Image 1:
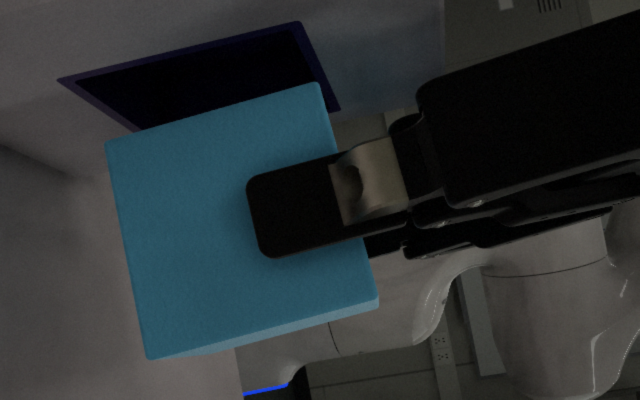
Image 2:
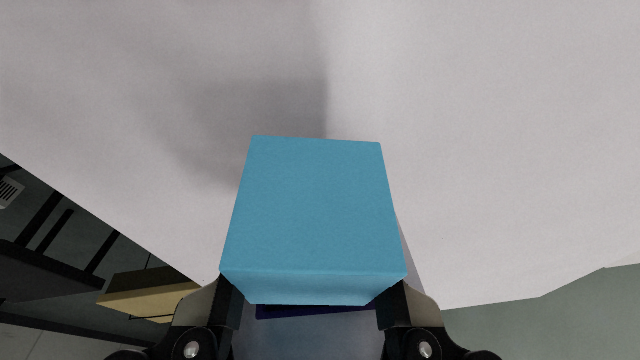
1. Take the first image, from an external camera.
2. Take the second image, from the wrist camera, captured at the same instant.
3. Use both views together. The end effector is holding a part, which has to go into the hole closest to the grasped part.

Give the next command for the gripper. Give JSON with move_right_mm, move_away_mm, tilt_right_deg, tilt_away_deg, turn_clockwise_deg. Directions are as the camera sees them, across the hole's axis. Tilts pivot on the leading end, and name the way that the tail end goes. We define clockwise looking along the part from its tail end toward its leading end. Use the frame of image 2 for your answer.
{"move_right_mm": 3.2, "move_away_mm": 3.0, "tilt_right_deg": 1, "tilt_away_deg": 6, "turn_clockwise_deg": -5}
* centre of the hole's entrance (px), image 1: [217, 97]
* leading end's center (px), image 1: [233, 141]
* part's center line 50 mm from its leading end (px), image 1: [271, 297]
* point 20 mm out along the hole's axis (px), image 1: [224, 157]
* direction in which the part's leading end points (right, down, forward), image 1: [-0.26, -0.94, 0.22]
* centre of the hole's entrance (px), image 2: [313, 254]
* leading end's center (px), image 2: [309, 247]
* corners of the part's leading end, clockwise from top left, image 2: [265, 201], [355, 205], [365, 306], [248, 304]
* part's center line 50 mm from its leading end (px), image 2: [314, 204]
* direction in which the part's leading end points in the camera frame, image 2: [-0.08, 0.59, 0.80]
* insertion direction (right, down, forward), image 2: [-0.11, 0.67, 0.74]
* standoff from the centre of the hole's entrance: 14.1 mm
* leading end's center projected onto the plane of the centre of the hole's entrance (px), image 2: [308, 257]
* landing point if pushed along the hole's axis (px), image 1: [227, 100]
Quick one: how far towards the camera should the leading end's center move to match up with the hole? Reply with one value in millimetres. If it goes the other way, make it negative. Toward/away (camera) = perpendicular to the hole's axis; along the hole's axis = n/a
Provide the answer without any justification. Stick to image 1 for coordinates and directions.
+3.1
